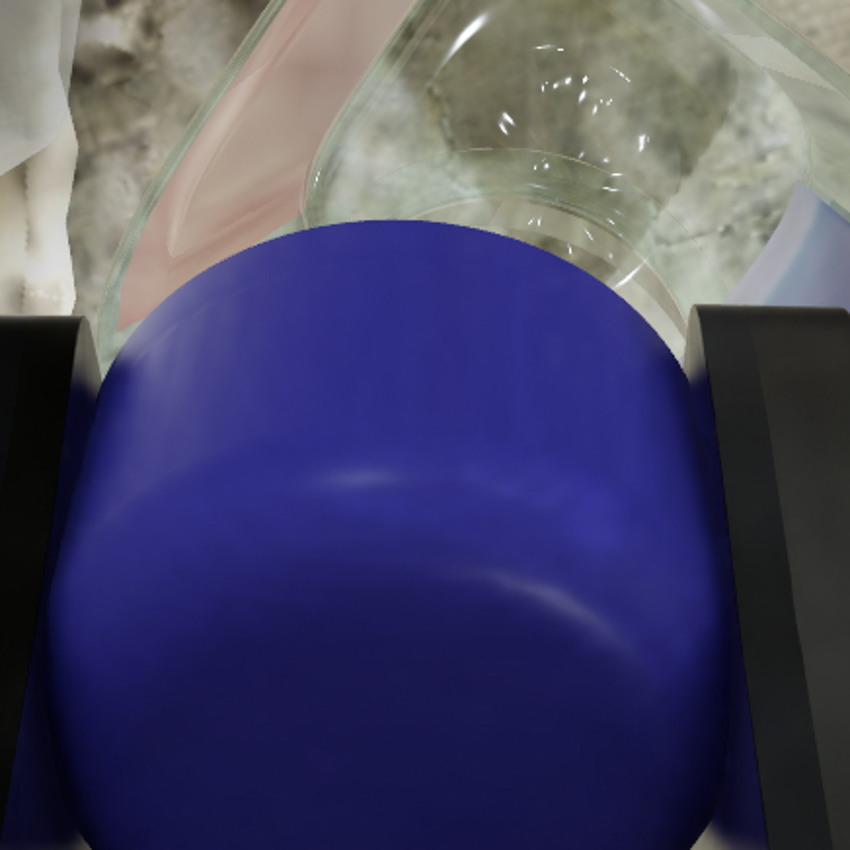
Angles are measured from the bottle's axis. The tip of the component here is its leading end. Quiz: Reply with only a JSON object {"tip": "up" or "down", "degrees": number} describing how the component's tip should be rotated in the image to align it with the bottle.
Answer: {"tip": "down", "degrees": 22}
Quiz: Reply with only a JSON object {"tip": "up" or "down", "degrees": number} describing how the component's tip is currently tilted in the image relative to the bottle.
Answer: {"tip": "up", "degrees": 22}
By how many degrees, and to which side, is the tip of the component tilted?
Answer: 5° to the left
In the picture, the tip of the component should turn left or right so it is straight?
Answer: right
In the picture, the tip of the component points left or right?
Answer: left
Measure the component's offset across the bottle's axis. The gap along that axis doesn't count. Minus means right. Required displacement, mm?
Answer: -4 mm
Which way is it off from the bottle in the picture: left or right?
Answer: Left
